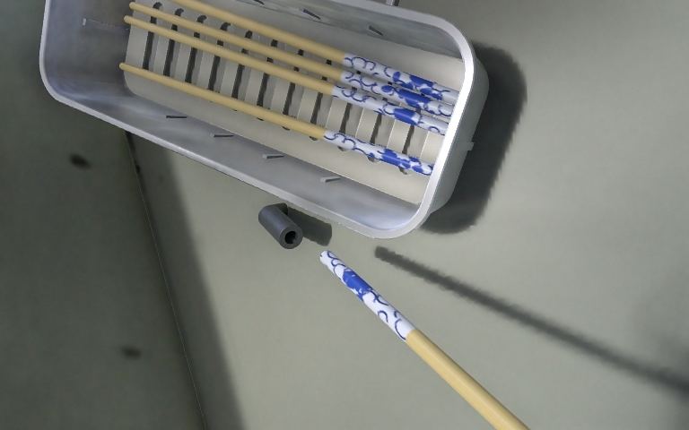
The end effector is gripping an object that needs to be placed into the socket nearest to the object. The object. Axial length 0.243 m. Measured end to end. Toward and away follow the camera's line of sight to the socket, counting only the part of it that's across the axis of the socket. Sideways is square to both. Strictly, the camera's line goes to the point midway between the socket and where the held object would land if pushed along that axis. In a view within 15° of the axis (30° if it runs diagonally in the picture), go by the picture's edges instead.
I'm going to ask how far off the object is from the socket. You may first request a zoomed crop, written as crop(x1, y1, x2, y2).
crop(270, 190, 370, 290)
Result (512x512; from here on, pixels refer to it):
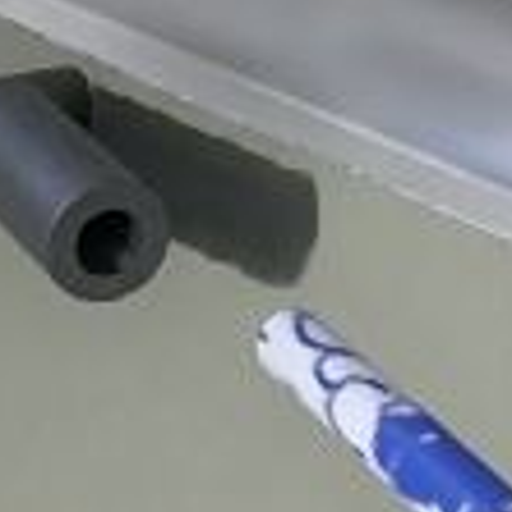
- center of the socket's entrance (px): x=109, y=243
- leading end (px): x=286, y=337
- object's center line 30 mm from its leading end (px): x=437, y=476
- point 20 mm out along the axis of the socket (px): x=185, y=317
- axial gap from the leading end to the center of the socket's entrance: 32 mm
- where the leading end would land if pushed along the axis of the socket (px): x=154, y=215
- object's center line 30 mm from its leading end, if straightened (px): x=436, y=474

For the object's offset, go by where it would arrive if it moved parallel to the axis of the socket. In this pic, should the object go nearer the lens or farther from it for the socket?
Nearer

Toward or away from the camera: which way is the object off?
Away from the camera
